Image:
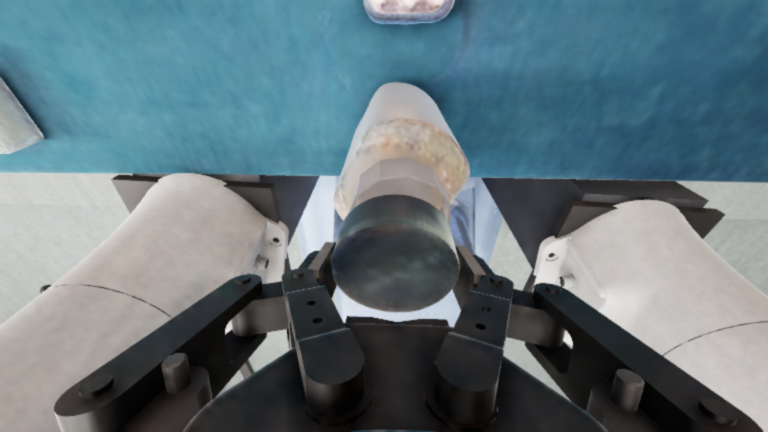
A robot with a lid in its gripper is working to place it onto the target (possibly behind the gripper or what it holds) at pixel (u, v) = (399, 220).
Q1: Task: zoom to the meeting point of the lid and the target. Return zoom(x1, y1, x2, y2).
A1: zoom(310, 110, 520, 320)
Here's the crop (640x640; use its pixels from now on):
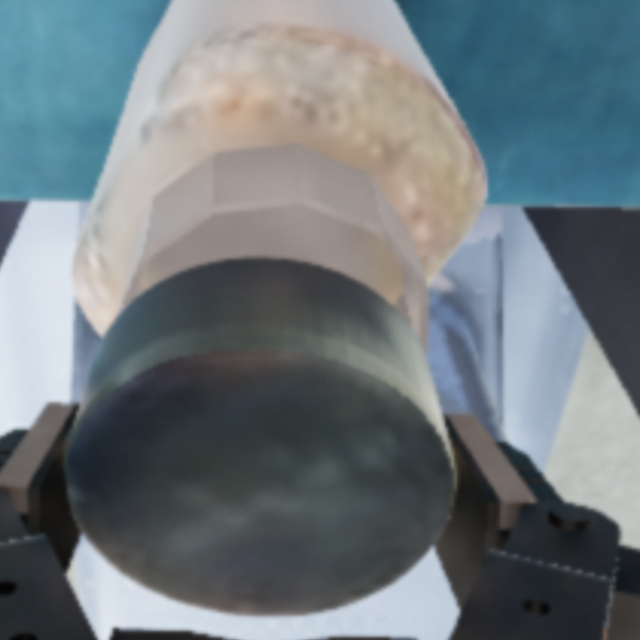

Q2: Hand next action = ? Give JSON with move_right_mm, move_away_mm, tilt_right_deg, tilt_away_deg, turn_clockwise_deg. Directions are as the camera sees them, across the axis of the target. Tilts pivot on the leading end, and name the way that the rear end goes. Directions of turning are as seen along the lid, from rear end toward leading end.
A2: {"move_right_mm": 2.9, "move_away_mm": -11.5, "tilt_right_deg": 1, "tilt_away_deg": -1, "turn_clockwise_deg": 0}

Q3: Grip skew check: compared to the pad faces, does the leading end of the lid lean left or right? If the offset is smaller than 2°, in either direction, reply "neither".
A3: neither
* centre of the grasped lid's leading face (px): (259, 401)
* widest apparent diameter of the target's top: 311 px
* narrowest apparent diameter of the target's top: 252 px
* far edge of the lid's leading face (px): (264, 516)
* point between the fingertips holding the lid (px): (257, 463)
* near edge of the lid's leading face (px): (254, 255)
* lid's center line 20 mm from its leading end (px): (259, 482)
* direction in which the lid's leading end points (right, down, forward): [0.04, -0.58, 0.81]
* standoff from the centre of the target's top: 3.6 mm
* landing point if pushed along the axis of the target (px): (259, 388)
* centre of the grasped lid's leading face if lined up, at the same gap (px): (274, 349)
